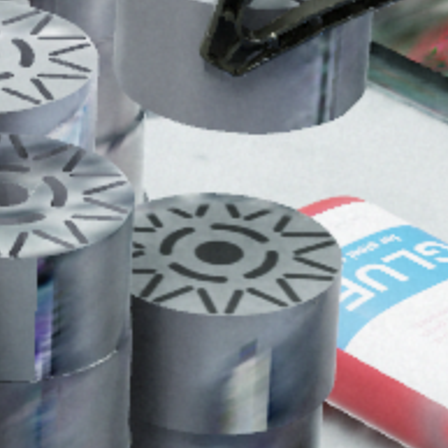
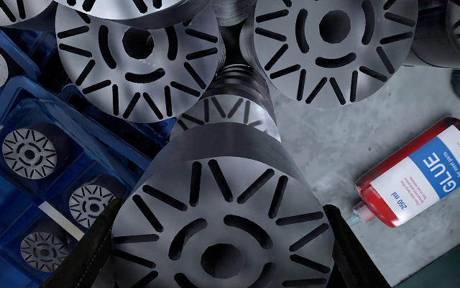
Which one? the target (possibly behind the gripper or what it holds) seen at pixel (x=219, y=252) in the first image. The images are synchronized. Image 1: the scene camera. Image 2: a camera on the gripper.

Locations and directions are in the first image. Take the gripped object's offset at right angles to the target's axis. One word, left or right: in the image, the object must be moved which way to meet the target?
left
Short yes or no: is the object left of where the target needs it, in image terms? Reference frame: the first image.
No
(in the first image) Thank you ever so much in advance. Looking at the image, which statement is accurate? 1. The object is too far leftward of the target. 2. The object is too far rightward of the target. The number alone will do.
2
